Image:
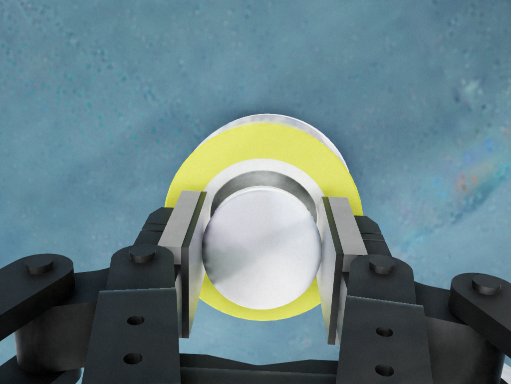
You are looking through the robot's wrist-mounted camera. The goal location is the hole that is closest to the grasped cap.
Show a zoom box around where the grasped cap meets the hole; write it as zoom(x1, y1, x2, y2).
zoom(150, 150, 370, 370)
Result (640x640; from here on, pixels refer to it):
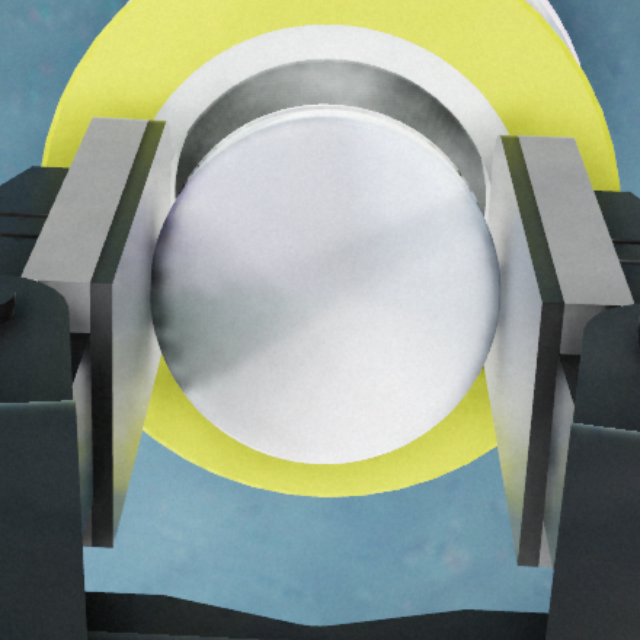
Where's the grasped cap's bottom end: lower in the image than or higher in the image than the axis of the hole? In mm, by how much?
lower, 3.2 mm
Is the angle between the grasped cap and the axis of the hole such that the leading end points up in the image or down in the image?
down
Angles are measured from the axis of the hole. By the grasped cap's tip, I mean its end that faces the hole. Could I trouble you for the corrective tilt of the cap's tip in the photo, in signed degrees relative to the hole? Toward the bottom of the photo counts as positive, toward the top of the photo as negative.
-4°
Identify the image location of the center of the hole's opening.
[327, 219]
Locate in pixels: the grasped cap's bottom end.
[327, 257]
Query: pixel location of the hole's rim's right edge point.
[494, 220]
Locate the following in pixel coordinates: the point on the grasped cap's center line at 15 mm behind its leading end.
[324, 285]
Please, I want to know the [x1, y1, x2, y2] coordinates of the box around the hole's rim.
[162, 59, 494, 376]
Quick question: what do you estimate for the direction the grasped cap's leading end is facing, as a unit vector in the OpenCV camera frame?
[0.02, -0.08, 1.00]
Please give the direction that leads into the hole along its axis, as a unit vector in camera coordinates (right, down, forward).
[0.03, -0.15, 0.99]
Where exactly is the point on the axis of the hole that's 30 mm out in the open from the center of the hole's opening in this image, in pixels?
[319, 297]
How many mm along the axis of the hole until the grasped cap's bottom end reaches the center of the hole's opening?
Unclear from nearly end-on: about 0 to 14 mm. A look from the side would help.
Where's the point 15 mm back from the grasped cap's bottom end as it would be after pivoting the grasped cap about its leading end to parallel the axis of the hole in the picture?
[323, 296]
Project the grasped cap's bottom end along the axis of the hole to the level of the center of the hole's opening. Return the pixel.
[327, 252]
